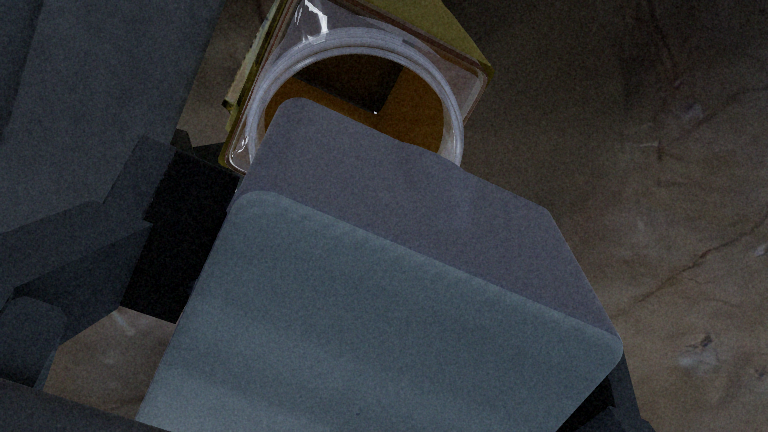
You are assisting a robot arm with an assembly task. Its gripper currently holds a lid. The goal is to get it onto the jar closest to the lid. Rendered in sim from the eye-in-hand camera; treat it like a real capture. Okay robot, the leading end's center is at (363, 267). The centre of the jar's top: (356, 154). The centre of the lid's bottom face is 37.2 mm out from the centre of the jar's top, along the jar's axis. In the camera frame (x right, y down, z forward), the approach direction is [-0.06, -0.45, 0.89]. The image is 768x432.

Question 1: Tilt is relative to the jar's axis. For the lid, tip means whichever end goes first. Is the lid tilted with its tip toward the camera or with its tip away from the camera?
It's tilted 5° with its tip toward the camera.
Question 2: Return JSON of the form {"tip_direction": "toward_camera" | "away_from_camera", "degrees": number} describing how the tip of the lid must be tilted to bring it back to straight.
{"tip_direction": "away_from_camera", "degrees": 5}
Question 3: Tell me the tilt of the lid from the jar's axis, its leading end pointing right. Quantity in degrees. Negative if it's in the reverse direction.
+3
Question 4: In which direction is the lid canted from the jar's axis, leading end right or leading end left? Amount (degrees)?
Right, 3 degrees
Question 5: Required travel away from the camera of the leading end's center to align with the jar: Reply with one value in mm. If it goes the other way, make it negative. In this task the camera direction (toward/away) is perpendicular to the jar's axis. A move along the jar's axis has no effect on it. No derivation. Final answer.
-7
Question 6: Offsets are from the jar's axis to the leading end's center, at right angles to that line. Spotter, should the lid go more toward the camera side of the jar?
Yes
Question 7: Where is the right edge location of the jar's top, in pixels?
(463, 148)
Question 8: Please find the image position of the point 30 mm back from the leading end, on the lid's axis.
(358, 389)
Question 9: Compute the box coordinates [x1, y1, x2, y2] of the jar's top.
[247, 47, 462, 248]
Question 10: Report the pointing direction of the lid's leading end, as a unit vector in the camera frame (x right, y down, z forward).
[0.00, -0.52, 0.85]
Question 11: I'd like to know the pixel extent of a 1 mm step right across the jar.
4.5
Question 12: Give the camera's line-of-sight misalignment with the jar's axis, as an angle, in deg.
21 degrees
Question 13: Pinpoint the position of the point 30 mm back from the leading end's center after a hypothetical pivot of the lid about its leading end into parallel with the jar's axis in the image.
(369, 375)
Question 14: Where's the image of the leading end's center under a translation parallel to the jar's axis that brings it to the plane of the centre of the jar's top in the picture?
(357, 184)
